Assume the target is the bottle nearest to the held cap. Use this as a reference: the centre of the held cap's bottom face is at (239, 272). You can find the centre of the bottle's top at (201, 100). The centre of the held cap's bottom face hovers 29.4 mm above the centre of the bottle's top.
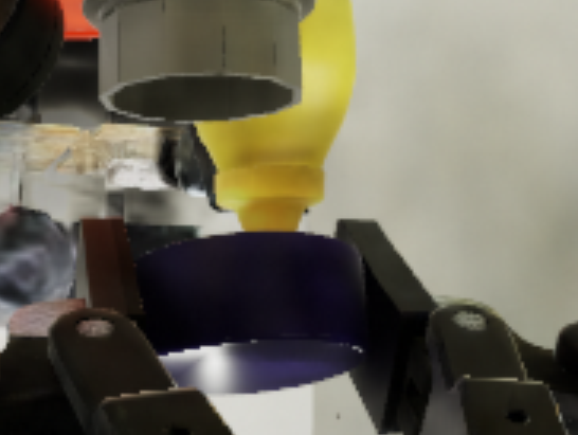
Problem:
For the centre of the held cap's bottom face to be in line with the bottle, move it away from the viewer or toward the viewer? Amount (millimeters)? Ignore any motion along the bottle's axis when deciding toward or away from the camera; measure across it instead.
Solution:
Hard to tell from this view: probably between 5.0 mm toward and 5.0 mm away. A closer look or another angle would help.

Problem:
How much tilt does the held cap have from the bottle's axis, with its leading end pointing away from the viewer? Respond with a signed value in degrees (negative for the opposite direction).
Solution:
15

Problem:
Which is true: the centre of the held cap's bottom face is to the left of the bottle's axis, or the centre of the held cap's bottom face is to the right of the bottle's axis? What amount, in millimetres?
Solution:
5.9 mm right

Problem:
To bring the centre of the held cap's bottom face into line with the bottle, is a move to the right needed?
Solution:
no
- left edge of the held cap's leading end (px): (116, 279)
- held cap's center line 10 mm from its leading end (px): (243, 330)
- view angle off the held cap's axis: 71°
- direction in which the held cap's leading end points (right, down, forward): [0.00, -0.90, 0.44]
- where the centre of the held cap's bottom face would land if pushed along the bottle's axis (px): (235, 99)
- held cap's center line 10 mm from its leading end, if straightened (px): (239, 332)
